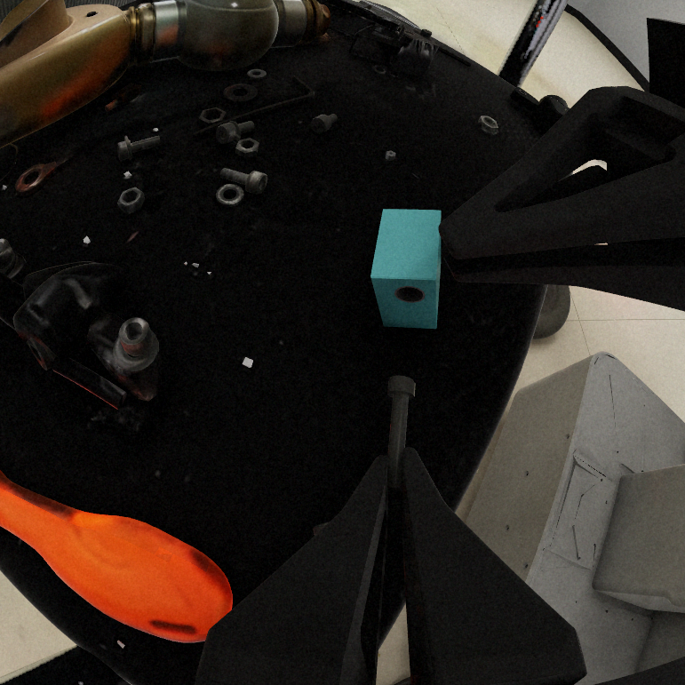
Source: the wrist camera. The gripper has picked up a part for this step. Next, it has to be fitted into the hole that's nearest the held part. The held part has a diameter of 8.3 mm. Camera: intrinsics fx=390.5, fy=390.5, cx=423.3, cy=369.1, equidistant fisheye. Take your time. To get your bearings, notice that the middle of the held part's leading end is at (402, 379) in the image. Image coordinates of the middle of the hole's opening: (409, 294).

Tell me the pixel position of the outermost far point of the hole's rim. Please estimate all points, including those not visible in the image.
(409, 301)
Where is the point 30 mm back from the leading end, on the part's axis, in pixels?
(393, 477)
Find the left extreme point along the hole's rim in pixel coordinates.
(396, 293)
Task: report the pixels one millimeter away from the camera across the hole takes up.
1.6
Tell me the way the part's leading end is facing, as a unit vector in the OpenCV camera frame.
[0.07, -0.91, 0.41]
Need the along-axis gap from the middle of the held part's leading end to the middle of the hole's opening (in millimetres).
30 mm
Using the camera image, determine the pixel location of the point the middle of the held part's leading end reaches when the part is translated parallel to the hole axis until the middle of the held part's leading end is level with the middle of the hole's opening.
(410, 295)
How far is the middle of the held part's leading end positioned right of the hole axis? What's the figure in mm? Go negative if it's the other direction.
0
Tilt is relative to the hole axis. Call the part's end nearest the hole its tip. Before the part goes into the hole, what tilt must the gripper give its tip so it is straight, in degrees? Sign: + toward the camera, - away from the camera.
+3°
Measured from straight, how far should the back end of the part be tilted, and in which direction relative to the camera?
3°, away from the camera
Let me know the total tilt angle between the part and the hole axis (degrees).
3°
